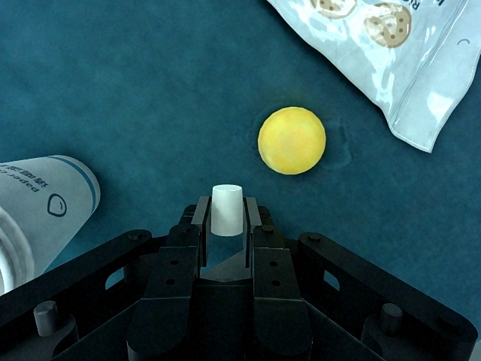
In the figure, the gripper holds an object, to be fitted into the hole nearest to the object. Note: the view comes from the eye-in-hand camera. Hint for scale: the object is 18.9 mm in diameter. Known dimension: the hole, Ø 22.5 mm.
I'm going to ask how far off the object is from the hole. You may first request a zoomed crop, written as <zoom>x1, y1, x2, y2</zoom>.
<zoom>110, 140, 310, 340</zoom>
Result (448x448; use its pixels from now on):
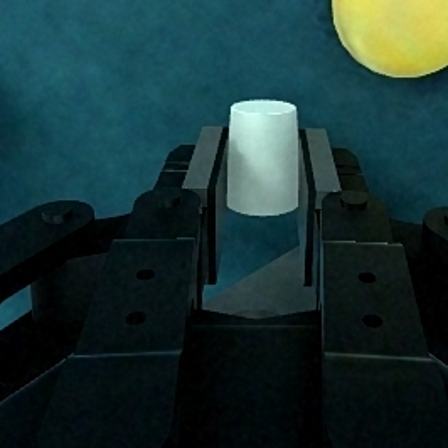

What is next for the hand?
Swing the object's tail end 9° right and 5° to the near side, pivoting on its leading end. Shift the object 5.8 mm right and 12.2 mm to the near side. Then slide it straight in.

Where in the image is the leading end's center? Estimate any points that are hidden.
[262, 201]

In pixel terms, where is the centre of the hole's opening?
[261, 338]

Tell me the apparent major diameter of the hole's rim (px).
92 px

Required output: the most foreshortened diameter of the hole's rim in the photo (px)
61 px

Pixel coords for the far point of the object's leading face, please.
[266, 188]

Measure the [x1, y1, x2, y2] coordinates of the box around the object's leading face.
[224, 188, 300, 216]

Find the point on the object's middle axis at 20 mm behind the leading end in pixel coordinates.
[263, 124]

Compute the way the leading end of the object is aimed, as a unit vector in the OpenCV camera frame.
[-0.02, 0.98, 0.19]

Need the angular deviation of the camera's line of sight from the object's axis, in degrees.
69°

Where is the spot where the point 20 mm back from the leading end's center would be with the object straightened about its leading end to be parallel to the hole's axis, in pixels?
[275, 127]

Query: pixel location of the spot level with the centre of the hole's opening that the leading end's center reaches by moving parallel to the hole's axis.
[244, 304]
